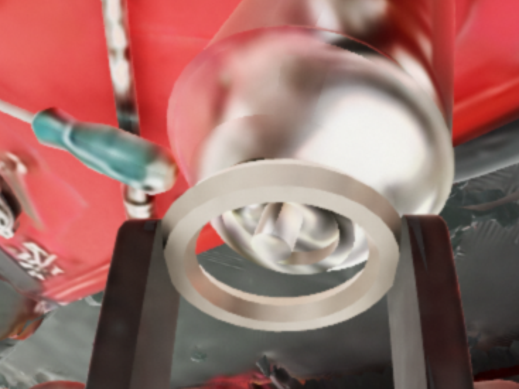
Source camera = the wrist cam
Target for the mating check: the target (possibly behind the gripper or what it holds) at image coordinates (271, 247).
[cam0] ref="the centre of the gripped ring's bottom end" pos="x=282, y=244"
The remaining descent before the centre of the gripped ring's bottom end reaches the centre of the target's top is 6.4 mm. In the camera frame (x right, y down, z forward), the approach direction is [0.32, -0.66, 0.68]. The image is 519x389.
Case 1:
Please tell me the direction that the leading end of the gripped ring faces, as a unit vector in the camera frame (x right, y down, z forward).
[0.06, -0.68, 0.73]
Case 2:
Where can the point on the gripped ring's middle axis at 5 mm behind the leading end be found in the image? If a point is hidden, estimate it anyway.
x=281, y=268
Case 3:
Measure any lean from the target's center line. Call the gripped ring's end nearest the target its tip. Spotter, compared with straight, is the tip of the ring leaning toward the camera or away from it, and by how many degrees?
Away from the camera, 4°
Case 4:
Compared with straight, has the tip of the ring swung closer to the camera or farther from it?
farther
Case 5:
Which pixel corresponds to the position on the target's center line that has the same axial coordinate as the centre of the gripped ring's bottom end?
x=261, y=273
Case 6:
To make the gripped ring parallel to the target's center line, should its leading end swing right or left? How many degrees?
Right, 15 degrees
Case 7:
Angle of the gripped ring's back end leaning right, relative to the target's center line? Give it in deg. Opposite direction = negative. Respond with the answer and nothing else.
+15
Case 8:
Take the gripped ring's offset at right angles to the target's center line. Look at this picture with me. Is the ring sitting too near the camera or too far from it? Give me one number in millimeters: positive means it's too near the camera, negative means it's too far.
+10.3 mm
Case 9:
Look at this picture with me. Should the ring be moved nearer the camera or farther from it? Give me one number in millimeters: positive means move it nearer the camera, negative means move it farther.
-10.3 mm
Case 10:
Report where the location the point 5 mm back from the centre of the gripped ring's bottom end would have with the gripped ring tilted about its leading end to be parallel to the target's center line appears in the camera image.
x=273, y=267
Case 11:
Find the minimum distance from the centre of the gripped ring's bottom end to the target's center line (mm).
10.4 mm
